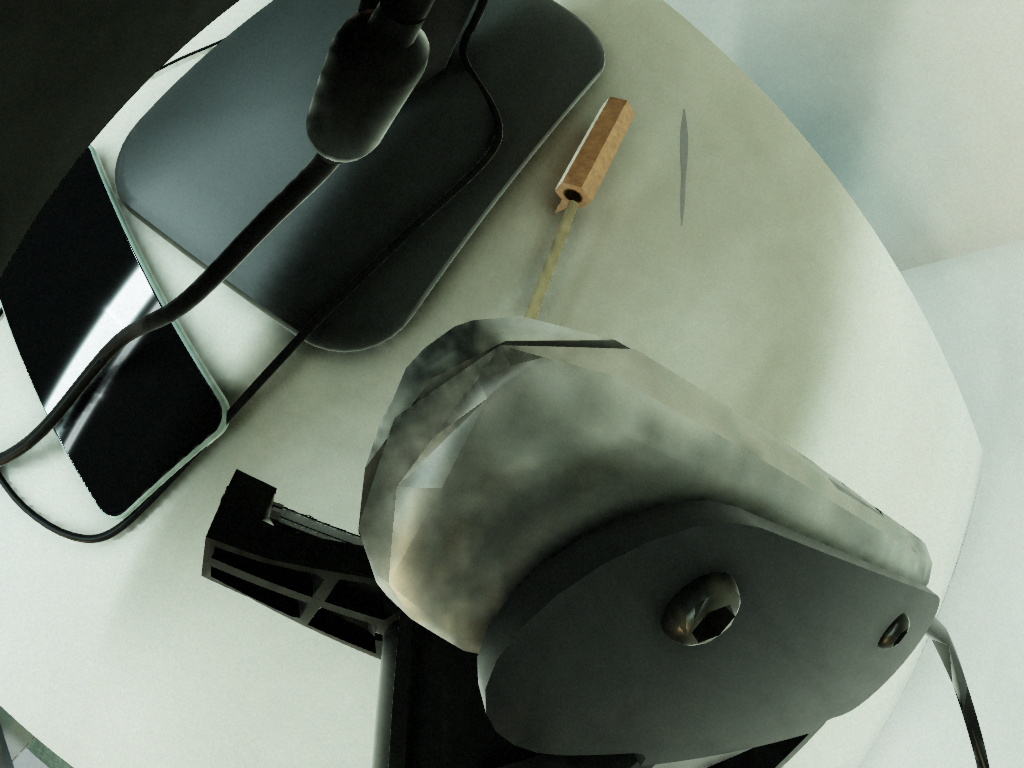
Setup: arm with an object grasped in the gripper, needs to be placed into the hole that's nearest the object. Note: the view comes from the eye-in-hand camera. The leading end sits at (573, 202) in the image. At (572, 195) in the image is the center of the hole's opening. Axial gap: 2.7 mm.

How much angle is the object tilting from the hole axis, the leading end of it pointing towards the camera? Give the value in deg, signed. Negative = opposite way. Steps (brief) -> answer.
If it were straight, the object would be seen about 56° from end-on
It's seen about 60° from end-on
Its back end leans 60 - 56 = 4° further from the camera, so its leading end points nearer to the camera
Answer: 4

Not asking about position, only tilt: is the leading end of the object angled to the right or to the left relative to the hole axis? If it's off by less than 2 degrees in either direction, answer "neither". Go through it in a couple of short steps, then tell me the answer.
Leading end at (573, 202)
30 mm back along its center line: (550, 263)
If it were straight, that would be at (544, 258)
The difference has a component of 7.3 px to the right
At about 2.54 px/mm, that's 7.3 / 2.54 = 2.9 mm
Its back end leans asin(2.9 / 30) = 6° that way, so its leading end points to the left
Answer: left
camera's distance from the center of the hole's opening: 20.5 cm
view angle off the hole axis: 55 degrees
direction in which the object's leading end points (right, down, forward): [0.35, -0.93, 0.11]
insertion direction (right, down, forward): [0.43, -0.88, 0.20]
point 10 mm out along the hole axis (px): (563, 213)
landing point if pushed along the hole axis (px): (576, 198)
